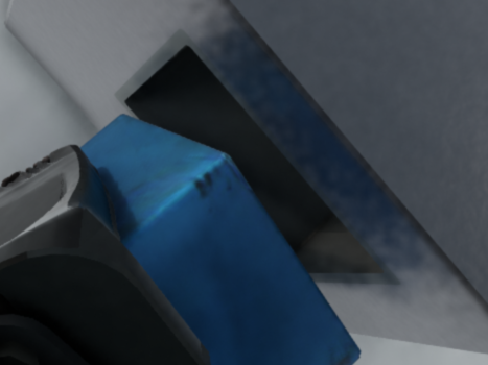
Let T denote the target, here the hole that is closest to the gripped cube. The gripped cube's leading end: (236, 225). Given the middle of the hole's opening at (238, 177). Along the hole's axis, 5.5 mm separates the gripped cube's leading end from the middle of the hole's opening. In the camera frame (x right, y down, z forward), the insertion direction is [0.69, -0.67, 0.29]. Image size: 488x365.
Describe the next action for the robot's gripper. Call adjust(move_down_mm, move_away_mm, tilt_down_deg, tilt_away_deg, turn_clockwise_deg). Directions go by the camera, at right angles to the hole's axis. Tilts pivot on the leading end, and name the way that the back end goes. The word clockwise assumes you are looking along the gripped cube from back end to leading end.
adjust(-6.4, -5.5, 3, -4, -19)

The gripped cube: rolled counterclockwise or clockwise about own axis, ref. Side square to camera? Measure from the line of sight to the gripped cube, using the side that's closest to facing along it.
Clockwise

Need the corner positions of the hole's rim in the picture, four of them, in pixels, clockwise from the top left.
(123, 101), (187, 43), (386, 273), (276, 272)

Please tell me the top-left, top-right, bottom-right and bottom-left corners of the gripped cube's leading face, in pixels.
(122, 110), (228, 151), (366, 356), (242, 275)

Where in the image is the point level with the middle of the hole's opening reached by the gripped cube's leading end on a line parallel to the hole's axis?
(255, 206)

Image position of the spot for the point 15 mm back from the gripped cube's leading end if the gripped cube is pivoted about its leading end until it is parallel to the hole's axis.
(182, 278)
